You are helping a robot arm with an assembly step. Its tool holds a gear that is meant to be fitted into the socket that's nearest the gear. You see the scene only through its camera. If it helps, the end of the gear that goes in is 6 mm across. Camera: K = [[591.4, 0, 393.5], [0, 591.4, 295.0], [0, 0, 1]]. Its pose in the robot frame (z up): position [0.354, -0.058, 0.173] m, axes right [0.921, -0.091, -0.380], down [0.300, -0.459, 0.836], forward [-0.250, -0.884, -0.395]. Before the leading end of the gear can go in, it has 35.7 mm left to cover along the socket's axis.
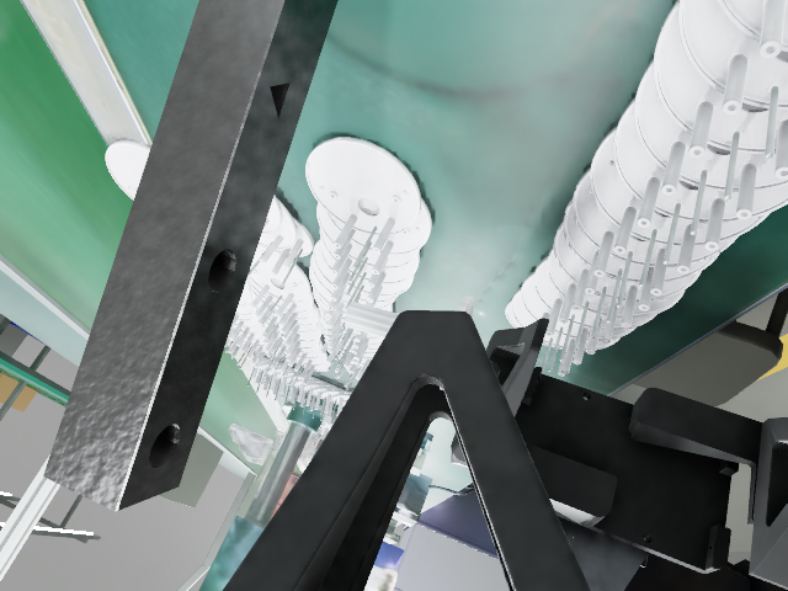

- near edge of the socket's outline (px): (210, 266)
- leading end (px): (349, 314)
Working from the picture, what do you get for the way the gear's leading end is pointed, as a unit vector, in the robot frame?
[-1.00, -0.02, 0.06]
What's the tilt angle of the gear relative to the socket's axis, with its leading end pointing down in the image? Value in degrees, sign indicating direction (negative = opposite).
3
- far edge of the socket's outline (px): (233, 274)
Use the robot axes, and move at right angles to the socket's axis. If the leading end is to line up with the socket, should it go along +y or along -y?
-y
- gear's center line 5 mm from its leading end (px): (370, 319)
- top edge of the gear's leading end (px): (353, 301)
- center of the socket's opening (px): (222, 270)
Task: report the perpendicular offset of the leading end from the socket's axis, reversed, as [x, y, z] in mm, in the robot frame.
[0.0, -3.0, -1.1]
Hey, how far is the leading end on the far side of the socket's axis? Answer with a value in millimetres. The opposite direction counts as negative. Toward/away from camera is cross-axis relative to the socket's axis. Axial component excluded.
-3
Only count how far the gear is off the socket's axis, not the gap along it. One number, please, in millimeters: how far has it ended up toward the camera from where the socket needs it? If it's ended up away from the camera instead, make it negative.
+3 mm
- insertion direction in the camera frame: [-0.92, -0.30, 0.25]
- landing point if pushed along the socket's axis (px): (215, 268)
